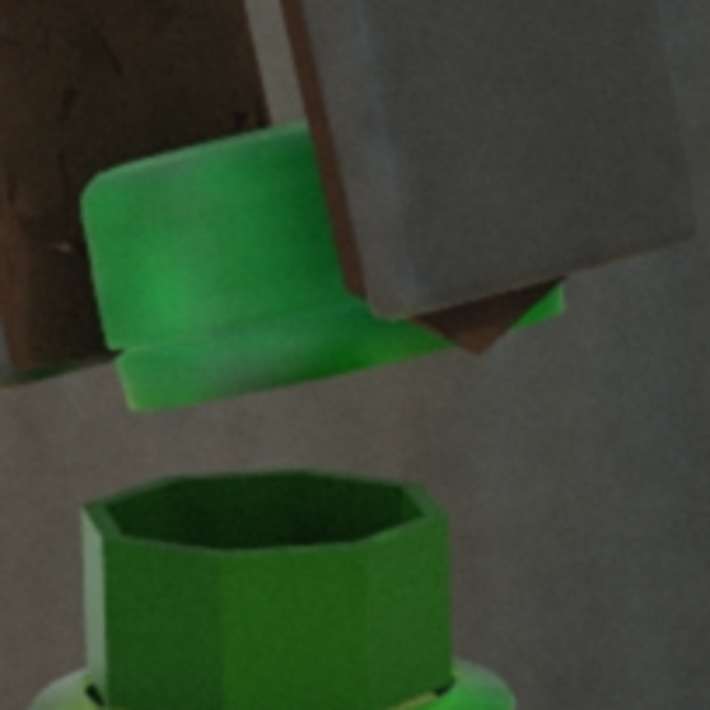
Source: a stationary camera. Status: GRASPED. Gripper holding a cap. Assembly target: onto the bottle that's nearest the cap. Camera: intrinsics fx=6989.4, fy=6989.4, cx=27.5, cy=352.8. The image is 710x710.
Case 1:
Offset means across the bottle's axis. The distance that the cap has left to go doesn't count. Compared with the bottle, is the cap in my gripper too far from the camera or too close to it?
It's too close to the camera.

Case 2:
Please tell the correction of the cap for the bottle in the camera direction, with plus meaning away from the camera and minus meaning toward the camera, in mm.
+5 mm

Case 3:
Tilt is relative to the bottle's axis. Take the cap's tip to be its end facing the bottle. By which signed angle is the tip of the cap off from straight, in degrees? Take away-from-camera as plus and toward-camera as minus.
-9.0°

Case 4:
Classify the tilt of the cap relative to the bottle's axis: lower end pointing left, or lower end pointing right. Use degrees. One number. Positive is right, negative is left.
+11.2
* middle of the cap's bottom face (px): x=347, y=358
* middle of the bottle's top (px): x=263, y=510
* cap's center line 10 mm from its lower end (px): x=312, y=208
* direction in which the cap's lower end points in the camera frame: [0.23, 0.97, 0.05]
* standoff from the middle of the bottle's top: 11 mm
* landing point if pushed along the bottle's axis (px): x=352, y=526
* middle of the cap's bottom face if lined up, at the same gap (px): x=258, y=344
